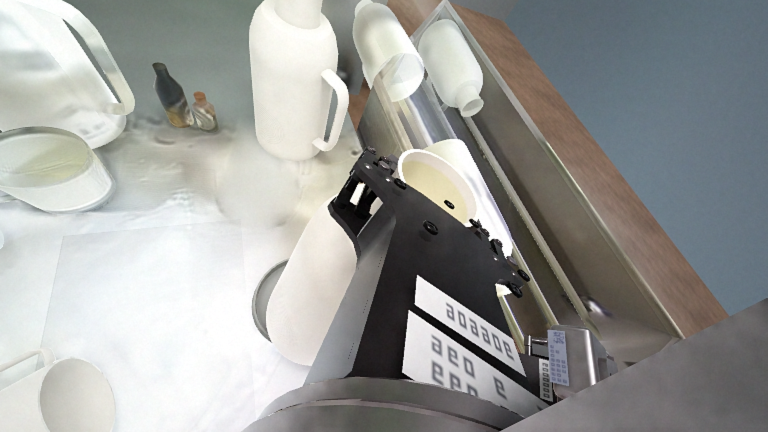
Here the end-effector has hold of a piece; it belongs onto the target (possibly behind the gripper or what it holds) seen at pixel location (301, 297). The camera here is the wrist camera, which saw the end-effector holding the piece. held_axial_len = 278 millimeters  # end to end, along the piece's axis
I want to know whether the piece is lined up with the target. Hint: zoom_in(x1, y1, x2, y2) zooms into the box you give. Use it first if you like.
zoom_in(120, 72, 480, 432)
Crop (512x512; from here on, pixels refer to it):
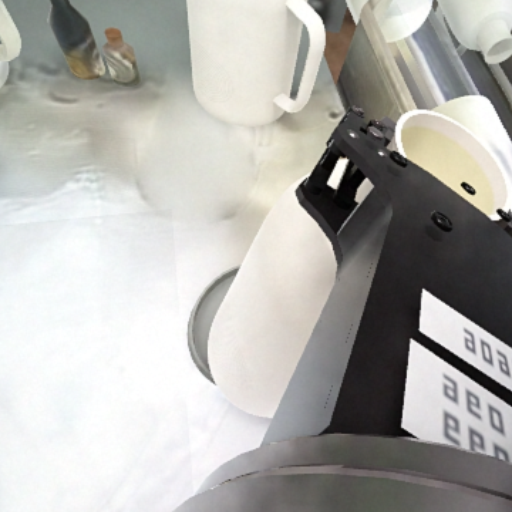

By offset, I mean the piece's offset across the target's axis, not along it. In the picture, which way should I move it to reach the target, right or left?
left

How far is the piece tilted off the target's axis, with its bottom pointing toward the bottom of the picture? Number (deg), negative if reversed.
9

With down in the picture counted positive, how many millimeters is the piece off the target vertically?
20.7 mm

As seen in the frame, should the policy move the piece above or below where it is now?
Above

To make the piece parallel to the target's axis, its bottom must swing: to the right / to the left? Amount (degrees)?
7° right

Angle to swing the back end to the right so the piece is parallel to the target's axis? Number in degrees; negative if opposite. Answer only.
-7
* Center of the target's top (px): (257, 320)
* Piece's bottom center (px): (280, 340)
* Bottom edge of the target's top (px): (246, 388)
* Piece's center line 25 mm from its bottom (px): (287, 332)
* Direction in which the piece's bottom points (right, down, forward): [-0.46, 0.55, 0.69]
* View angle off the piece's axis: 21°

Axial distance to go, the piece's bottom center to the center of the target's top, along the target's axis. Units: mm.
Can't tell exactly when looking along the axis: probably 0 to 25 mm. A look from the side would help.
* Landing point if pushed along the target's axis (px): (278, 342)
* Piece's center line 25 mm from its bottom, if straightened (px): (284, 337)
